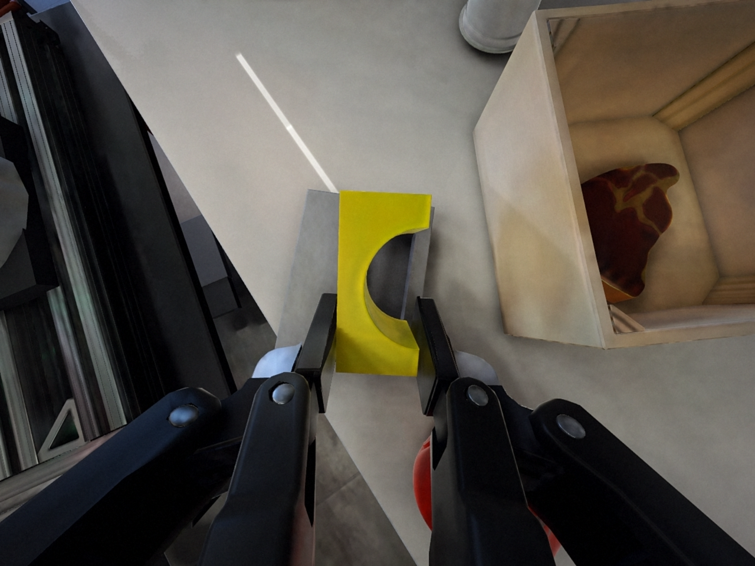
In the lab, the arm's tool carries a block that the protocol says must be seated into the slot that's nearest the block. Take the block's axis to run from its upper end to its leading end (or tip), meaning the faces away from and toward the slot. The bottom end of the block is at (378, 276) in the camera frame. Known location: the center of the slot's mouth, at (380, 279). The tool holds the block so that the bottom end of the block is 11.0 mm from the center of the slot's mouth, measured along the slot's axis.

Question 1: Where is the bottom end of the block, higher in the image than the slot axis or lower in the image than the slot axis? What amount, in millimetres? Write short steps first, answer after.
Leading end at (378, 276), slot at (380, 279)
Gap along the axis ≈ 11.0 mm
Pushed straight in, it lands at (379, 279)
Its miss has a component of 0.4 px toward the bottom of the picture
Scale that way ≈ 1.95 px/mm
Offset = 0.4 / 1.95 = 0.2 mm
=> Lower, 0.2 mm

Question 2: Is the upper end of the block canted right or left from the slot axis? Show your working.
Leading end at (378, 276)
30 mm back along its center line: (380, 288)
If it were straight, that would be at (377, 263)
The difference has a component of 2.5 px right
At about 2.98 px/mm, that's 2.5 / 2.98 = 0.8 mm
Its upper end leans asin(0.8 / 30) = 2° that way, so its leading end points left
=> Right

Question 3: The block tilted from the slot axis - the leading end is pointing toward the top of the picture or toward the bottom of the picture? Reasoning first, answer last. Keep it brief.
Leading end at (378, 276)
30 mm back along its center line: (380, 288)
If it were straight, that would be at (377, 263)
The difference has a component of 24.3 px toward the bottom of the picture
At about 2.94 px/mm, that's 24.3 / 2.94 = 8.3 mm
Its upper end leans asin(8.3 / 30) = 16° that way, so its leading end points toward the top of the picture
=> Up

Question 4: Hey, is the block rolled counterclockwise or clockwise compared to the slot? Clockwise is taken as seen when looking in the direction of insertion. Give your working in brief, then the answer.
Across its leading end, its midline runs from (348, 275) to (409, 278)
Matched to the slot, that would run from (348, 271) to (409, 281)
So it's rolled about 6° counterclockwise
=> Counterclockwise
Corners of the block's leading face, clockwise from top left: (350, 207), (414, 210), (404, 340), (346, 337)
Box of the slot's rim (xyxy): [340, 217, 417, 345]
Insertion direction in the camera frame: [0.02, 0.12, 0.99]
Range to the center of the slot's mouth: 11.9 cm
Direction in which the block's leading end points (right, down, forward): [-0.01, -0.16, 0.99]
